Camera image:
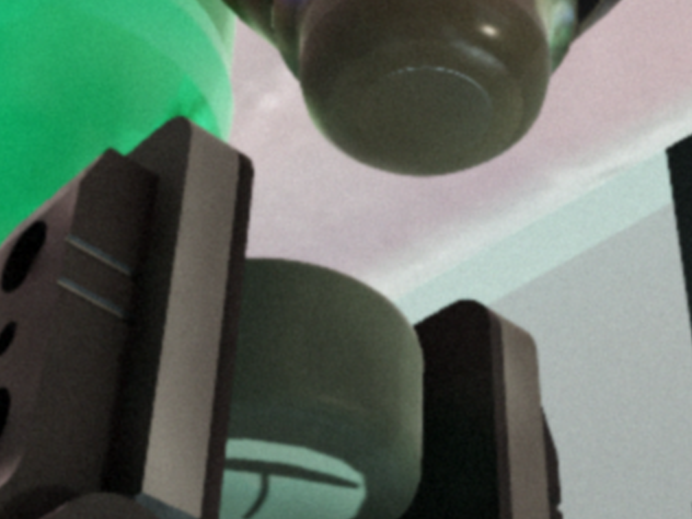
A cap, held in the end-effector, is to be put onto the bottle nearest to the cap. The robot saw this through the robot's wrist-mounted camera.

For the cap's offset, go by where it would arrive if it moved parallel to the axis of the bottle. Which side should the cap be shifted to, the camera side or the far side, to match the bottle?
The camera side, 2.8 mm.
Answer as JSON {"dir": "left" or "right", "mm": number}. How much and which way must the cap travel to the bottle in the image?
{"dir": "right", "mm": 14.3}
